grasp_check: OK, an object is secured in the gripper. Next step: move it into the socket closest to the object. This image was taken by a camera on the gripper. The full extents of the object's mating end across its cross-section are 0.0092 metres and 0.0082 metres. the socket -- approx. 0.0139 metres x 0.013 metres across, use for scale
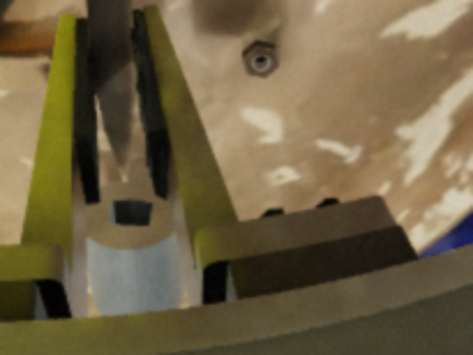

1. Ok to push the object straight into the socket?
No. Tilt the object's tail end 16 degrees further from the camera, pivoting on its leading end. Roll it 12 degrees clockwise, as seen from its tail end. Shift the object 1.8 mm further from the camera. Then slide it straight in.

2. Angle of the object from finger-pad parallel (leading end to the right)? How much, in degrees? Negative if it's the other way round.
-1

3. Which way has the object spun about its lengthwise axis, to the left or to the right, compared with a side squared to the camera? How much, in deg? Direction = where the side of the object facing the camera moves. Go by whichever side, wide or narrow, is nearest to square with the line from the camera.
Hard to tell from this view: somewhere between 11 degrees left and 19 degrees right. A closer look or another angle would help.

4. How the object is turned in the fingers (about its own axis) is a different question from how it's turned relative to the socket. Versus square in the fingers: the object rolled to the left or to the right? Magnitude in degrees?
Unclear from this view: somewhere between 14 degrees left and 16 degrees right. I'd look again from closer, or from another side.

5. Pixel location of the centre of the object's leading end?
[124, 170]

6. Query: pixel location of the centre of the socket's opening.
[130, 212]

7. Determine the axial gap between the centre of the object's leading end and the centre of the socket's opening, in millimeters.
20.3 mm

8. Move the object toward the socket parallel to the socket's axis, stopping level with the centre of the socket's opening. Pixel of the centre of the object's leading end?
[128, 215]
